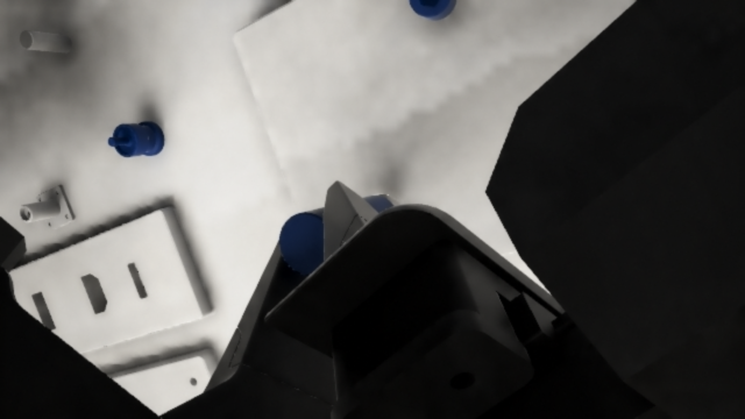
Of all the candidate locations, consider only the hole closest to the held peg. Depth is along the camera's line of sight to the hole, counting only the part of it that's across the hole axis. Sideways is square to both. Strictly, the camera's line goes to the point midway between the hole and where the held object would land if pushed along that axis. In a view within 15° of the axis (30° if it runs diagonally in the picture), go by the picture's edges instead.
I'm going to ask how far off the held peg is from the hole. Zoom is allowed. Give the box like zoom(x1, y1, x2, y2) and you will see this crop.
zoom(290, 130, 440, 280)
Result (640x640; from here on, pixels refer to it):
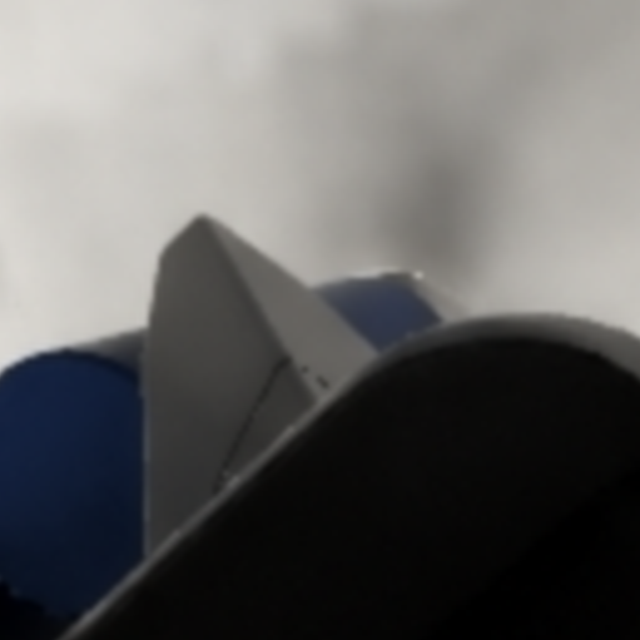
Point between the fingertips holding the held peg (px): (141, 380)
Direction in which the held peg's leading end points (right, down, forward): [0.36, -0.11, 0.93]
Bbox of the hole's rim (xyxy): [299, 271, 493, 472]
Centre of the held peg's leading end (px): (367, 379)
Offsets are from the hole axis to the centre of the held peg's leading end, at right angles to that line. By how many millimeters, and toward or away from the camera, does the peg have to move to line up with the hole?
2.0 mm away from the camera.
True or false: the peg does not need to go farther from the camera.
False
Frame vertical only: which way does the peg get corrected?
Toward the bottom
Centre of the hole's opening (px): (395, 373)
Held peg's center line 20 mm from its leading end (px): (266, 415)
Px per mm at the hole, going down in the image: 12.3
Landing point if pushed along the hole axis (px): (410, 354)
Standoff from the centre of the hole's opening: 10.2 mm
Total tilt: 4°
